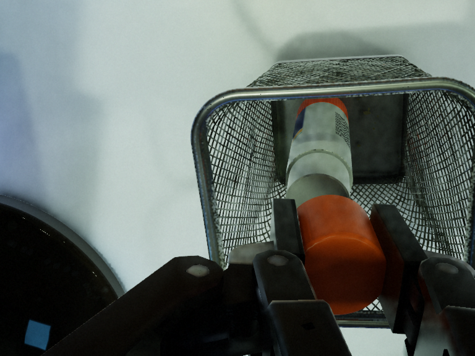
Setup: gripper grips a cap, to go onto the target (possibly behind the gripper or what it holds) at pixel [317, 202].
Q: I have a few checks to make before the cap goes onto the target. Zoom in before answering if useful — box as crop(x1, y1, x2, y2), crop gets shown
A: crop(220, 90, 430, 300)
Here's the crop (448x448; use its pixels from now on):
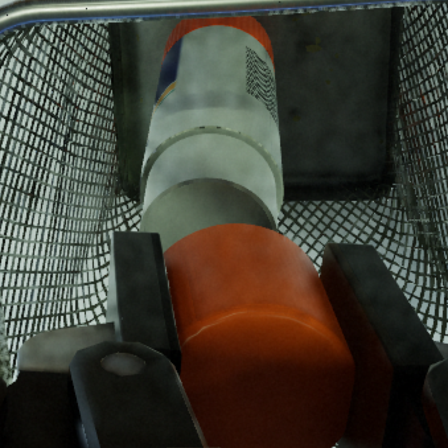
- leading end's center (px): [230, 305]
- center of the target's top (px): [207, 240]
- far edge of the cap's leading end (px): [227, 383]
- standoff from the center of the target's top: 26.3 mm
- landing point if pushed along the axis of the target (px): [232, 225]
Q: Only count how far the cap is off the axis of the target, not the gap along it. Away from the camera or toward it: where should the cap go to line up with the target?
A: Away from it
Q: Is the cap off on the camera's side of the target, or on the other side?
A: the camera's side
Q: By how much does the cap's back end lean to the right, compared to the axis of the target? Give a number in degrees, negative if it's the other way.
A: 8
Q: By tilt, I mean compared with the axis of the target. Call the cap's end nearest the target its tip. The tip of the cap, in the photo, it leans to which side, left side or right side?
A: left
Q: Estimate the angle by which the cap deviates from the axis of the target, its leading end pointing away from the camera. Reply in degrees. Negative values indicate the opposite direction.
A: 2
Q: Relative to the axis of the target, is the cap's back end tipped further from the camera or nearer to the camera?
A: nearer
